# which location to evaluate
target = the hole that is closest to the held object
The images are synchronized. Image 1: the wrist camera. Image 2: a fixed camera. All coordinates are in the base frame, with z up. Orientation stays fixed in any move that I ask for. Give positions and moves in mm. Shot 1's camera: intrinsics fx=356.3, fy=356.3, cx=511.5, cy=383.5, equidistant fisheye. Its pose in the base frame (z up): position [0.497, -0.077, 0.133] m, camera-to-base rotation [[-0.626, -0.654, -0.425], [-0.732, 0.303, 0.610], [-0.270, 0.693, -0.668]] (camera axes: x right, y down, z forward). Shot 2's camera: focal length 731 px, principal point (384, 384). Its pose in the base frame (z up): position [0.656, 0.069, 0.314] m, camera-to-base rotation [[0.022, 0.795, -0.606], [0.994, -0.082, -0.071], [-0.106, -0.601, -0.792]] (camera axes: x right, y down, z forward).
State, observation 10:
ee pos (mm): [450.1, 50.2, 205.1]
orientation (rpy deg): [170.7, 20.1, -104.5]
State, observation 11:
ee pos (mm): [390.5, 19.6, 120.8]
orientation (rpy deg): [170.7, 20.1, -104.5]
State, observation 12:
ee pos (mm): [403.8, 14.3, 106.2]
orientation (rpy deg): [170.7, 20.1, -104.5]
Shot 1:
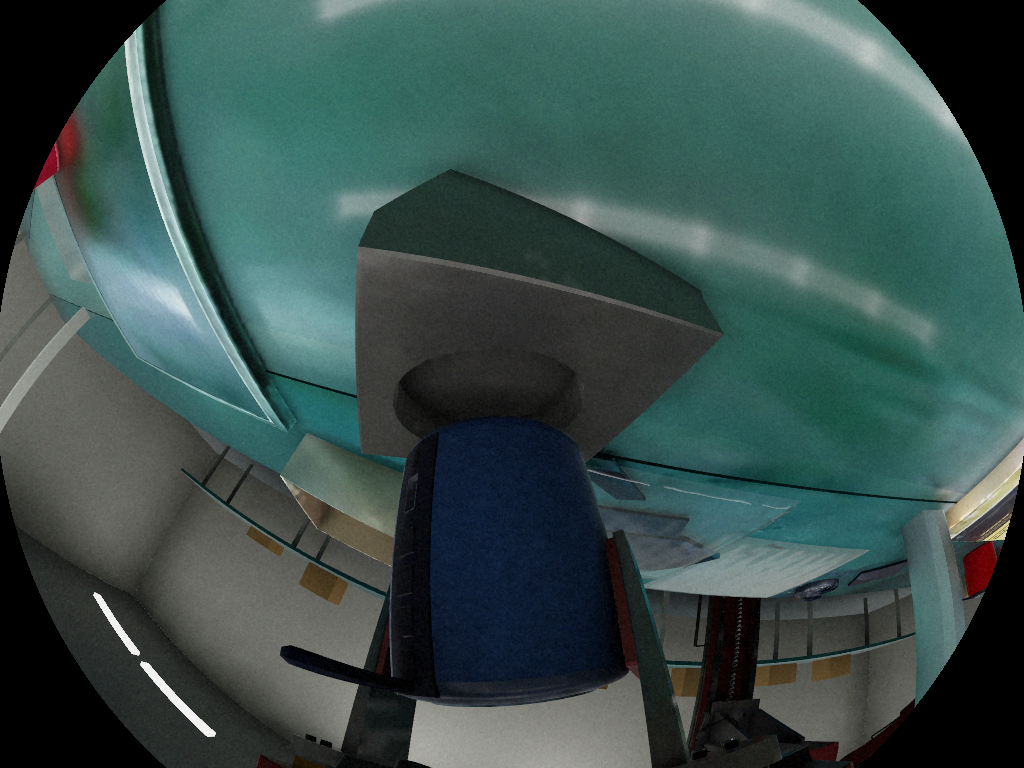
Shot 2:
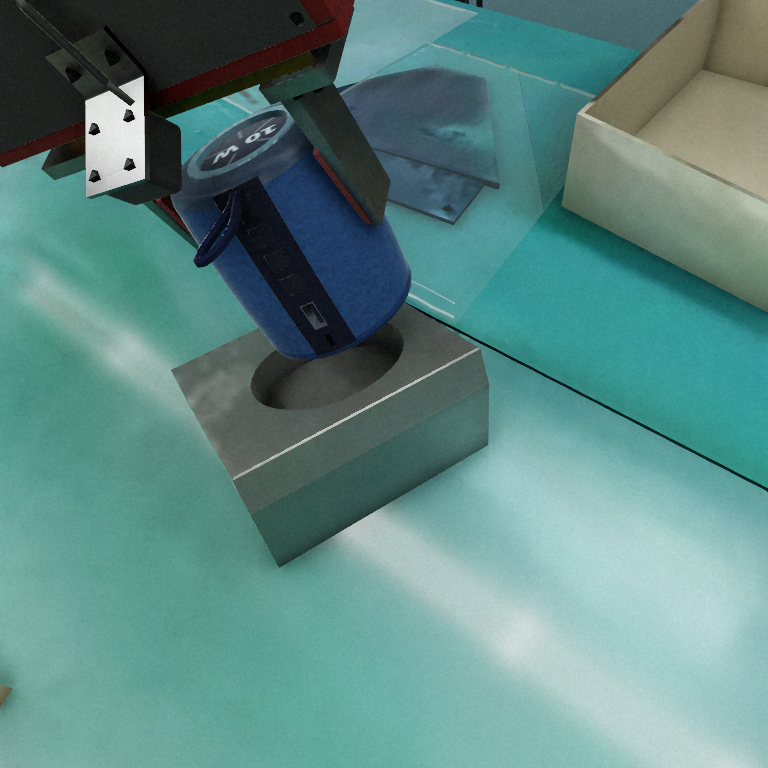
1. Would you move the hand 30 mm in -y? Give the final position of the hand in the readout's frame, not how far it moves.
[403.8, -15.7, 106.2]
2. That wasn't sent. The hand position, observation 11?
[390.5, 19.6, 120.8]
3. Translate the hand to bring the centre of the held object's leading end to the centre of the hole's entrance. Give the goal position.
[424.0, 5.2, 90.6]
